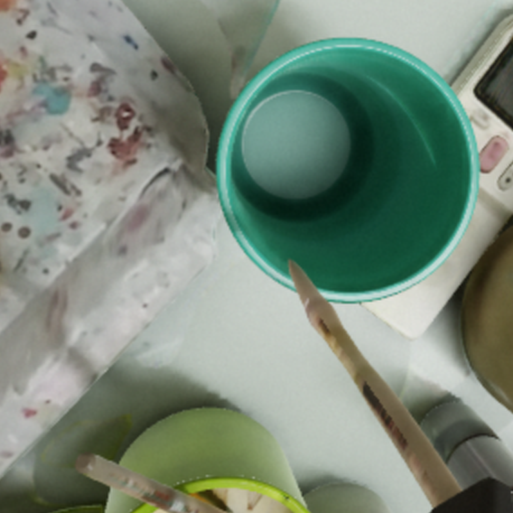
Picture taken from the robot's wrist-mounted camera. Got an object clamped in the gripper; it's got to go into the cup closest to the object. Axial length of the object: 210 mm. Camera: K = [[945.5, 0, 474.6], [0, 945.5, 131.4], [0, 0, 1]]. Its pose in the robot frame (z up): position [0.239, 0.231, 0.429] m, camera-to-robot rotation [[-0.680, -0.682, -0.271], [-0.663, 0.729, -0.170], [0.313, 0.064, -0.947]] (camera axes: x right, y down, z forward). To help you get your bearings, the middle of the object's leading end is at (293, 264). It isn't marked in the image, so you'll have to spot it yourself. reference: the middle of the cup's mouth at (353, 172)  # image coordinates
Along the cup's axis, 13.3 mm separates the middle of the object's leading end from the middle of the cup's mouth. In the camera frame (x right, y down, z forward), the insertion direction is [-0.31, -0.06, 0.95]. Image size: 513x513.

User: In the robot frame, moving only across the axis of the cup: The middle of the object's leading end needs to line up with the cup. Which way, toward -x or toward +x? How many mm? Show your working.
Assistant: Move to the right ≈ 21.4 mm, along [-0.72, -0.70, 0.00]
Move toward the bottom of the picture ≈ -26.3 mm, along [-0.70, 0.72, 0.00]
x: 21.4 × -0.72 + -26.3 × -0.7 = 3.0 mm
=> 3.0 mm +x

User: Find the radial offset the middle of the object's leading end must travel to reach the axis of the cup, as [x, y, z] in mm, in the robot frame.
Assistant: [3.1, -33.8, 0.0]

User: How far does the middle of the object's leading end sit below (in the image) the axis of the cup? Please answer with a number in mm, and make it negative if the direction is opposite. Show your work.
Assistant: Leading end at (293, 264), cup at (353, 172)
Gap along the axis ≈ 13.3 mm
Pushed straight in, it lands at (288, 256)
Its miss has a component of 81.0 px toward the bottom of the picture
Scale that way ≈ 3.08 px/mm
Offset = 81.0 / 3.08 = 26.3 mm
=> +26.3

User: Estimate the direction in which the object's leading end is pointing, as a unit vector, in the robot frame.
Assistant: [0.01, -0.01, -1.00]

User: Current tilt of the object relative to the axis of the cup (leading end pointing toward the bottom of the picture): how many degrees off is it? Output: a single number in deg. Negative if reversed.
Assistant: -1

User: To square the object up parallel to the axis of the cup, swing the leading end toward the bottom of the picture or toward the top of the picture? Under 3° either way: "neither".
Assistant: neither

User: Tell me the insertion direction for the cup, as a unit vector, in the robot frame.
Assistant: [0.00, 0.00, -1.00]

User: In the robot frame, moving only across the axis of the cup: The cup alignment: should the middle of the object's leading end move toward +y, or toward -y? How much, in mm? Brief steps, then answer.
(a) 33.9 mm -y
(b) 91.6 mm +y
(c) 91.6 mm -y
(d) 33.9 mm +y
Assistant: Move to the right ≈ 21.4 mm, along [-0.72, -0.70, 0.00]
Move toward the bottom of the picture ≈ -26.3 mm, along [-0.70, 0.72, 0.00]
y: 21.4 × -0.7 + -26.3 × 0.72 = -33.9 mm
=> a
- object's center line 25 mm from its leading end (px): (305, 283)
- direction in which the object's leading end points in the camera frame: [-0.31, -0.08, 0.95]
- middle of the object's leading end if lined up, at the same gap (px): (362, 176)
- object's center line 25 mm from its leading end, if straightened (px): (305, 282)
